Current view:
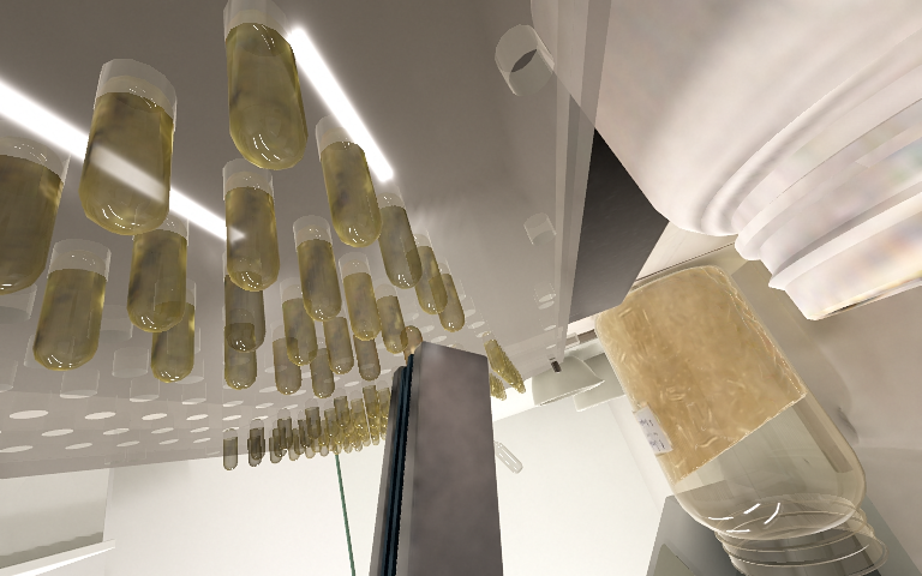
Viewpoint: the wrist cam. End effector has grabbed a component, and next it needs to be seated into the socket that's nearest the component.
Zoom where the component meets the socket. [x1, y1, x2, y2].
[330, 240, 460, 370]
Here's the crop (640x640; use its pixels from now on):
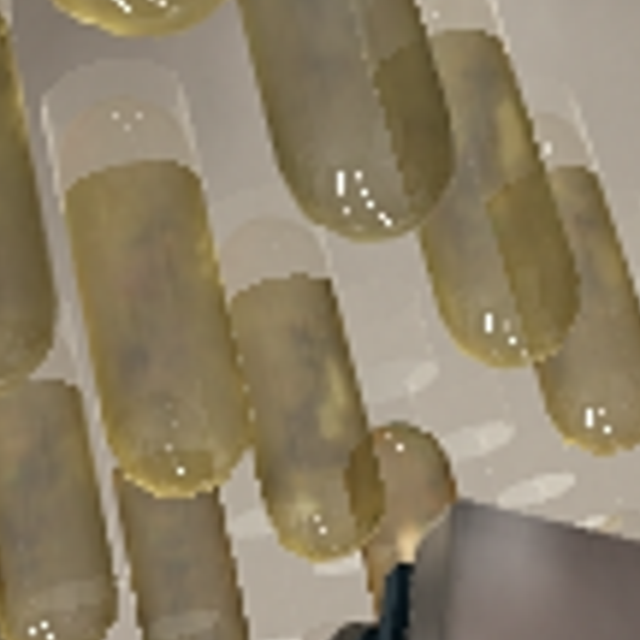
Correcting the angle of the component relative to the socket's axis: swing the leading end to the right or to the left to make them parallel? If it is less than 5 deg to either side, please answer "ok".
ok
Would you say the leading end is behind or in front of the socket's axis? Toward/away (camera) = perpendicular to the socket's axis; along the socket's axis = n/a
In front
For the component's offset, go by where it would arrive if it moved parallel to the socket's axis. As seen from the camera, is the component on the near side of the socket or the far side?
near
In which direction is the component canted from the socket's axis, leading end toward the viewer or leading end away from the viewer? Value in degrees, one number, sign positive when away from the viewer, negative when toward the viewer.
+5
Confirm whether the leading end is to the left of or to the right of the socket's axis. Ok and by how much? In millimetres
1 mm left
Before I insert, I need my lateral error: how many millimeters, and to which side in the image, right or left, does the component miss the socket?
1 mm, left
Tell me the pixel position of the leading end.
(387, 428)
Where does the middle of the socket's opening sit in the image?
(387, 381)
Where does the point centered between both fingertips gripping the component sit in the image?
(537, 626)
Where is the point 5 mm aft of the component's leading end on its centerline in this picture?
(406, 506)
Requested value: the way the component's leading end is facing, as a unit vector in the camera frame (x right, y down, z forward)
[-0.29, -0.83, 0.48]
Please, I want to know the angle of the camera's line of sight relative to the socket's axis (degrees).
68
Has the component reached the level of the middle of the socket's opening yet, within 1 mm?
No
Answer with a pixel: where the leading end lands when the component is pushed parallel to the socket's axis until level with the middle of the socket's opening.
(369, 361)
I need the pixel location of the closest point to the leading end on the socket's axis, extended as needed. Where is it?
(404, 447)
